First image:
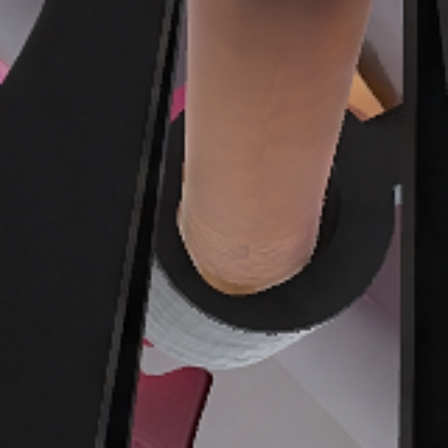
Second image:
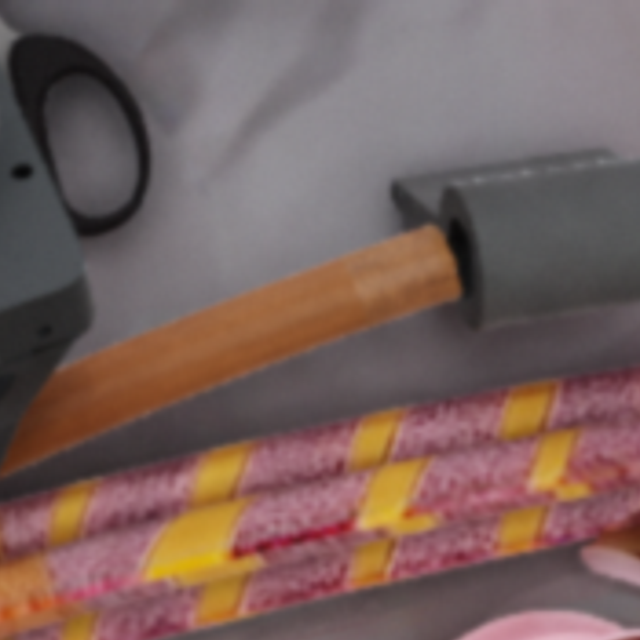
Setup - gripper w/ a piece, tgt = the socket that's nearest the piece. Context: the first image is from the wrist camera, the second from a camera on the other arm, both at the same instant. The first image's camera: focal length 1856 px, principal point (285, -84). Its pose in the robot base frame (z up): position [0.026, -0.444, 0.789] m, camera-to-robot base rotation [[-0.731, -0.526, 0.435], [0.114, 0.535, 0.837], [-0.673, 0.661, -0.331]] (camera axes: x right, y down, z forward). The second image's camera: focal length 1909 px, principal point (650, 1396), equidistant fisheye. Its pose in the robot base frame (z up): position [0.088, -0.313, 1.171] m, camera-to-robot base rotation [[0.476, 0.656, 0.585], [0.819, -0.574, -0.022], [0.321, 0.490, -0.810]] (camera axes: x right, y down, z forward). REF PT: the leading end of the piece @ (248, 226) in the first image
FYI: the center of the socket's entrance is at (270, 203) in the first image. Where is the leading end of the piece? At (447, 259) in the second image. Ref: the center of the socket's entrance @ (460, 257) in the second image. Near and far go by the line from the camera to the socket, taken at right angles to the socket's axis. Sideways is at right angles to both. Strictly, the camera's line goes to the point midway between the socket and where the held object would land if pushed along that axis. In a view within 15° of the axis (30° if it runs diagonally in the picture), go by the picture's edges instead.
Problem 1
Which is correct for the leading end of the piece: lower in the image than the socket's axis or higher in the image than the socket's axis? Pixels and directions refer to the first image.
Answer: Lower
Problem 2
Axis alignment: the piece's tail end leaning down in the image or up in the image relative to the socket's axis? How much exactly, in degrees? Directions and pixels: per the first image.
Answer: 7 degrees up
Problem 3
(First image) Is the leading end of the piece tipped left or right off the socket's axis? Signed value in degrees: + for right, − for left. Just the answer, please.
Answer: 6
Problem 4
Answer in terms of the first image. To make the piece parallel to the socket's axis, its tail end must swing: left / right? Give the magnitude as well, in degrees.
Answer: 6 degrees right
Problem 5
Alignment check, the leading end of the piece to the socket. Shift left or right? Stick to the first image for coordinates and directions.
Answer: Right
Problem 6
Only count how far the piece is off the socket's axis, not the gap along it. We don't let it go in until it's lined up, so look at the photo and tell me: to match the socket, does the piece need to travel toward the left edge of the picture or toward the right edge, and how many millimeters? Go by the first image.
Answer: Toward the right edge, 3.7 mm
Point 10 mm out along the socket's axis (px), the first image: (281, 190)
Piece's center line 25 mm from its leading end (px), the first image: (256, 168)
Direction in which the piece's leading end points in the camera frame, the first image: [-0.06, 0.43, 0.90]
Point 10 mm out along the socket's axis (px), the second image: (417, 265)
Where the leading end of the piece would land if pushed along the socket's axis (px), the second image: (466, 256)
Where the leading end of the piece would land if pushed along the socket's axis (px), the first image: (244, 230)
